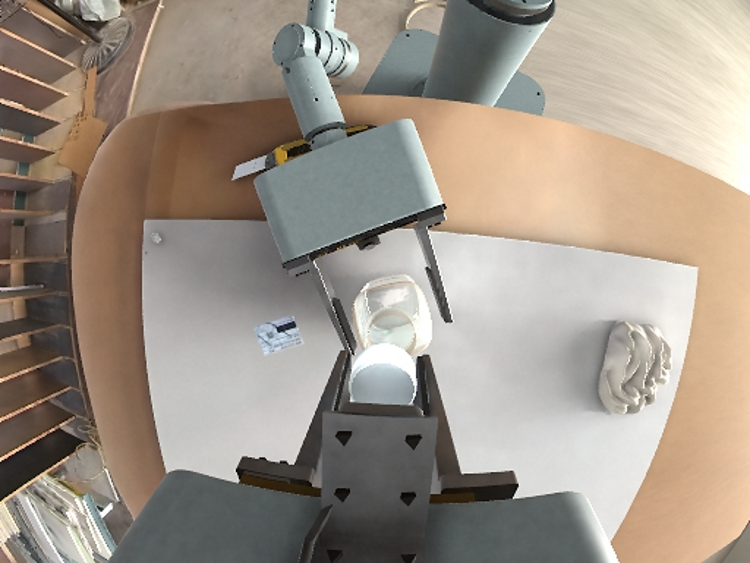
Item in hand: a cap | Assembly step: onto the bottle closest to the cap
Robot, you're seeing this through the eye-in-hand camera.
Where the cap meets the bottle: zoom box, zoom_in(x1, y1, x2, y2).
zoom_in(320, 260, 480, 420)
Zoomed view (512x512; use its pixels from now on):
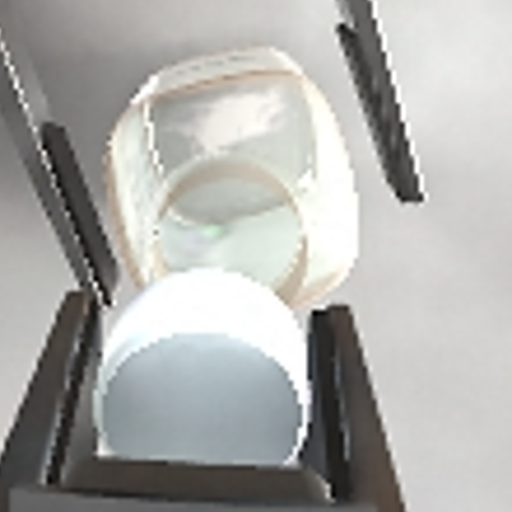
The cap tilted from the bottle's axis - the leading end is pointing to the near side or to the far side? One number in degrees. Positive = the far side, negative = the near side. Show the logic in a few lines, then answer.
If it were straight, the cap would be seen about 21° from end-on
It's seen about 30° from end-on
Its rear end leans 30 - 21 = 9° to the far side, so its leading end points to the near side
So: -9
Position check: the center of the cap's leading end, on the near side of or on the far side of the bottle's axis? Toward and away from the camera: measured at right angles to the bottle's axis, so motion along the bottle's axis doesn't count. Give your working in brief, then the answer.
Leading end at (205,359), bottle at (230,256)
Gap along the axis ≈ 26.6 mm
Pushed straight on, it lands at (207,315)
Its miss has a component of 59.3 px to the far side
Scale that way ≈ 4.57 px/mm
Offset = 59.3 / 4.57 = 13.0 mm
So: Far side
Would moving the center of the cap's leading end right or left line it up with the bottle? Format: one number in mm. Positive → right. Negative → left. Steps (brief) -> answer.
Leading end at (205,359), bottle at (230,256)
Gap along the axis ≈ 26.6 mm
Pushed straight on, it lands at (207,315)
Its miss has a component of 21.7 px left
Scale that way ≈ 4.75 px/mm
Offset = 21.7 / 4.75 = 4.6 mm
So: 4.6
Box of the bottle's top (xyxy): [151, 179, 308, 331]
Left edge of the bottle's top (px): (151,255)
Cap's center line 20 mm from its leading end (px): (201,418)
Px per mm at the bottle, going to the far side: 4.6
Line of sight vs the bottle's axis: 15 degrees
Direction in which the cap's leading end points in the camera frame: [0.06, -0.25, 0.97]
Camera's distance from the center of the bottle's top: 22.1 cm
